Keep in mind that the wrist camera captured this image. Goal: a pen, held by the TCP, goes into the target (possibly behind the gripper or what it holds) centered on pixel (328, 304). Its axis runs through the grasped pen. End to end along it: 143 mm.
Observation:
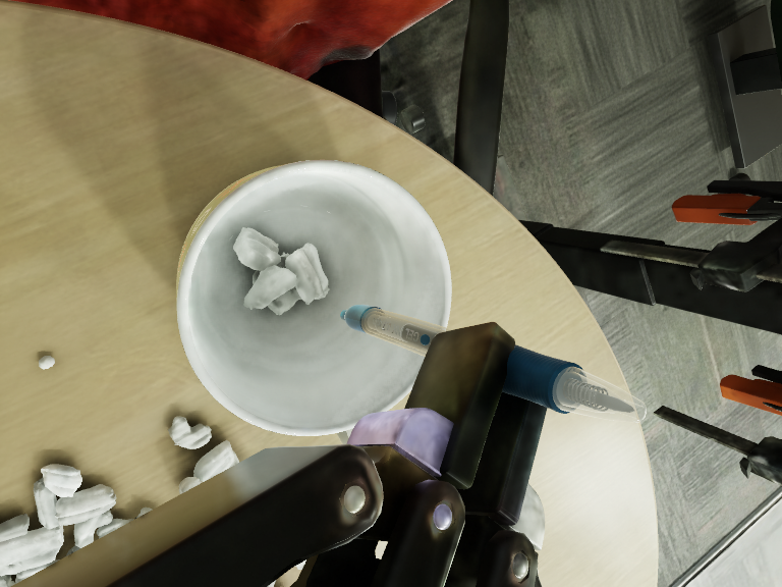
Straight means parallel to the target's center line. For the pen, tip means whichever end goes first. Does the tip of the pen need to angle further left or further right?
Further right
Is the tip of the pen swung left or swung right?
It's swung left.
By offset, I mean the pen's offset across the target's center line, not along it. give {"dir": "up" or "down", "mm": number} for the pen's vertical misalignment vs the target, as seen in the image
{"dir": "down", "mm": 1}
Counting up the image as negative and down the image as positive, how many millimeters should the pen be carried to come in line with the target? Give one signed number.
-1 mm
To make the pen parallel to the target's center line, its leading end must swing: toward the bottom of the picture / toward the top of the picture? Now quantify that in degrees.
Up, 5.7°
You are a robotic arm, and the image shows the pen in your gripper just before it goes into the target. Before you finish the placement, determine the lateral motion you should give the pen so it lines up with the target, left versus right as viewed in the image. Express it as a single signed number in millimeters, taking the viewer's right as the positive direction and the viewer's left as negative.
-3 mm
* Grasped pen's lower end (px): [344, 314]
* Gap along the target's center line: 14 mm
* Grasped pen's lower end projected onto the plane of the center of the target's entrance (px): [334, 307]
